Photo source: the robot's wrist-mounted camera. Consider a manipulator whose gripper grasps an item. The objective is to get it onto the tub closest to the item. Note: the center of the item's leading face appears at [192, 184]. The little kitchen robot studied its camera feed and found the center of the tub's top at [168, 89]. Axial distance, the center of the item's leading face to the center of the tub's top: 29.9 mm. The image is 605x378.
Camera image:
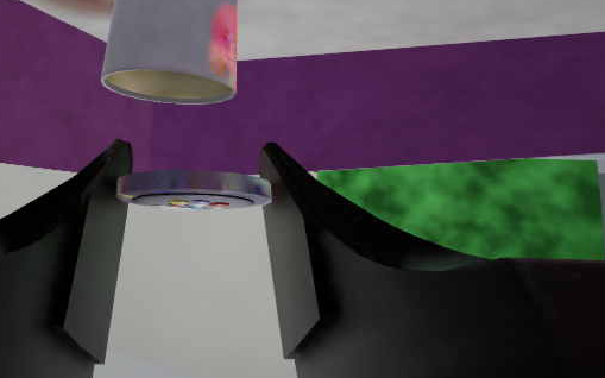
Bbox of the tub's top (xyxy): [125, 77, 210, 99]
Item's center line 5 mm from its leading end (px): [192, 201]
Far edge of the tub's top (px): [168, 98]
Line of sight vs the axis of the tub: 76 degrees
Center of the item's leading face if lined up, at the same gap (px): [159, 181]
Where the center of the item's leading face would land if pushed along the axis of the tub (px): [200, 92]
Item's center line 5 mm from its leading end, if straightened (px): [191, 201]
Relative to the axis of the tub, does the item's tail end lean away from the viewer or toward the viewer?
Toward
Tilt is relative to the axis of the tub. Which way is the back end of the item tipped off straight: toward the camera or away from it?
The back end is tipped toward the camera.
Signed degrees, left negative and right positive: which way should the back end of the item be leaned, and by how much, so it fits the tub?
-4°
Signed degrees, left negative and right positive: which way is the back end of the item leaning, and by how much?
+4°
